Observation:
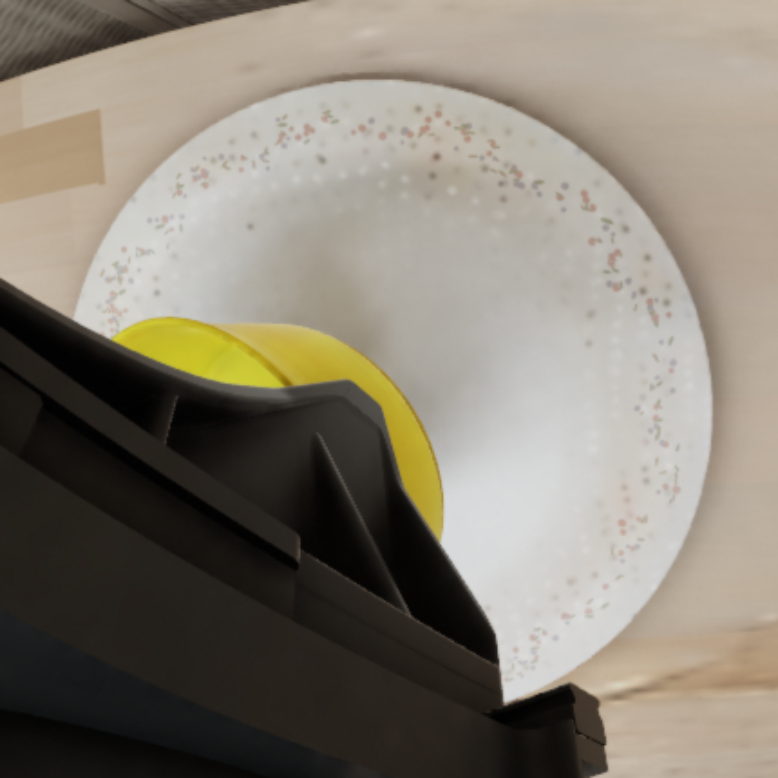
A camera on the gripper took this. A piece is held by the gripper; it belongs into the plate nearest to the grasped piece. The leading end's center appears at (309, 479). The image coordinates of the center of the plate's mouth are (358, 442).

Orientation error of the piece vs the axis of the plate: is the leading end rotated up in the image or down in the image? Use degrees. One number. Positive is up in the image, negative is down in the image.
4

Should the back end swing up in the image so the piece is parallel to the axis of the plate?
yes

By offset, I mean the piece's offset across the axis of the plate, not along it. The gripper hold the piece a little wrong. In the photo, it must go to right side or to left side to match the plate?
Right side

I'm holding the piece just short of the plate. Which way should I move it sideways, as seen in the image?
Right.

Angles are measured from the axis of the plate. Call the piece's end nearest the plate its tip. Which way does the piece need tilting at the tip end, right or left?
Left

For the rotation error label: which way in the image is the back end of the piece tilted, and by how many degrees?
Left, 22°

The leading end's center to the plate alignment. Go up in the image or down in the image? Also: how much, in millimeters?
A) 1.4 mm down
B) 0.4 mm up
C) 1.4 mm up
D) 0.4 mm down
A

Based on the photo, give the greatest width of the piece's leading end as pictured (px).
304 px

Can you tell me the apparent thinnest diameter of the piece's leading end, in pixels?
219 px

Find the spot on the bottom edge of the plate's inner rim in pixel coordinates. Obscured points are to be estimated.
(352, 709)

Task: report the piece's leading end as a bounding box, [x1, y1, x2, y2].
[204, 329, 444, 614]

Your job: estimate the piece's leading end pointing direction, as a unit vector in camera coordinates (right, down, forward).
[0.61, -0.23, 0.76]

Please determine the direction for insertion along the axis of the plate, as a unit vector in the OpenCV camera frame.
[0.28, -0.19, 0.94]

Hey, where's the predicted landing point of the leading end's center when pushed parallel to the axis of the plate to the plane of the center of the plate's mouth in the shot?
(348, 437)
